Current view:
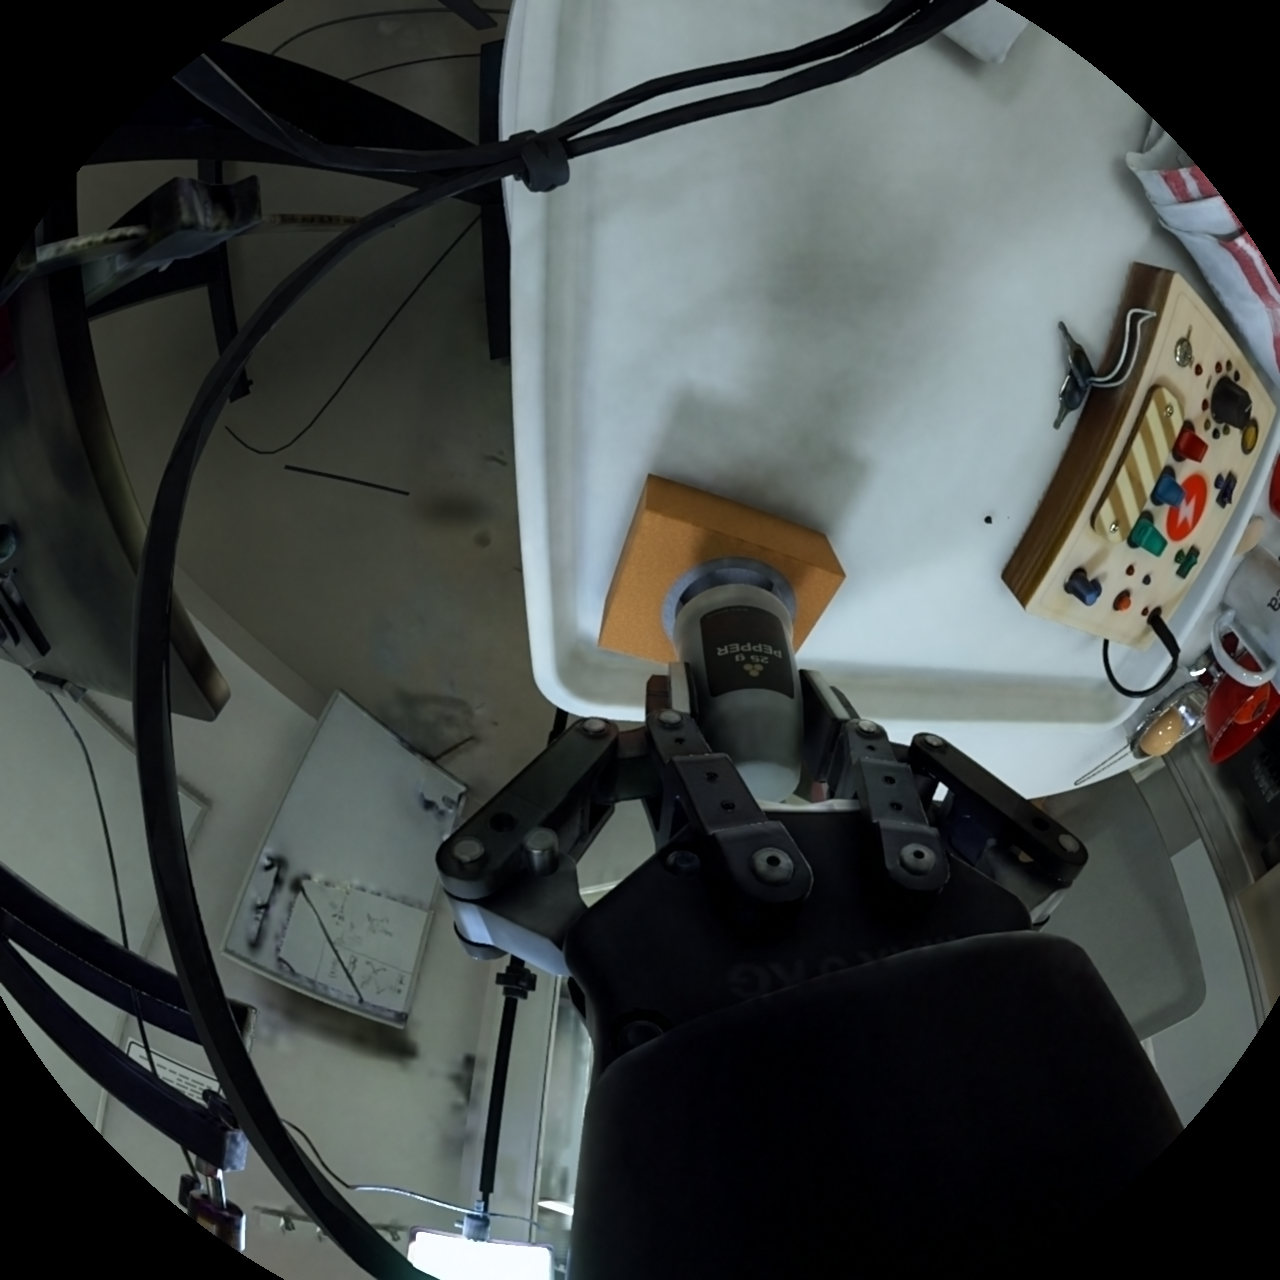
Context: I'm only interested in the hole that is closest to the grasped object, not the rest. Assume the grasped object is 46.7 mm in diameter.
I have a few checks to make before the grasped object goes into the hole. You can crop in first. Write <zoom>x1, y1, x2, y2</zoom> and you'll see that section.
<zoom>560, 470, 930, 840</zoom>
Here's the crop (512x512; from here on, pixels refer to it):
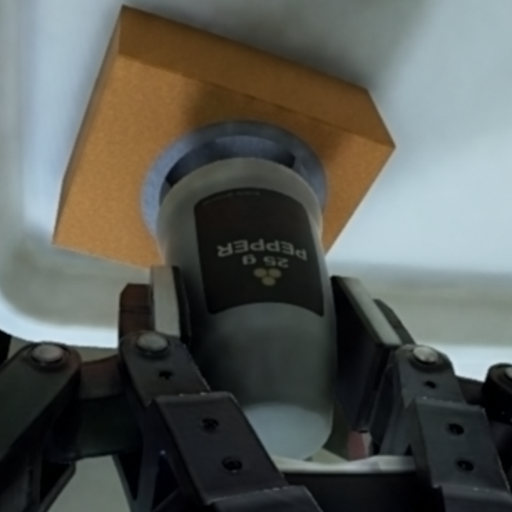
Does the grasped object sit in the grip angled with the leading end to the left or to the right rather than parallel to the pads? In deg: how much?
0 deg
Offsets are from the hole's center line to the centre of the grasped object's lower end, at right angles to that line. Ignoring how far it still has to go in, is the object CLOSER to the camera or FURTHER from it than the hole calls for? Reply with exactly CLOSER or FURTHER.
CLOSER
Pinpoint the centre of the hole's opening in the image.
[235, 201]
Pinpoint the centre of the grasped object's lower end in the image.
[238, 225]
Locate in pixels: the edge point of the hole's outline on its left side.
[159, 212]
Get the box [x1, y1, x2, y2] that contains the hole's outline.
[158, 136, 310, 257]
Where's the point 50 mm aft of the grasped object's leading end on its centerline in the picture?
[257, 366]
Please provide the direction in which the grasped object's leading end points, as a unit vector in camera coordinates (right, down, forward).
[0.05, -0.65, 0.76]
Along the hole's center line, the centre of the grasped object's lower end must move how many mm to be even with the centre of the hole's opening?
19.9 mm
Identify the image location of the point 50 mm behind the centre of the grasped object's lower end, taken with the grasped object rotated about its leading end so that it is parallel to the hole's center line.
[257, 366]
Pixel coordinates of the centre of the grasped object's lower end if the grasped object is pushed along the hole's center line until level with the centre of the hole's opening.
[232, 182]
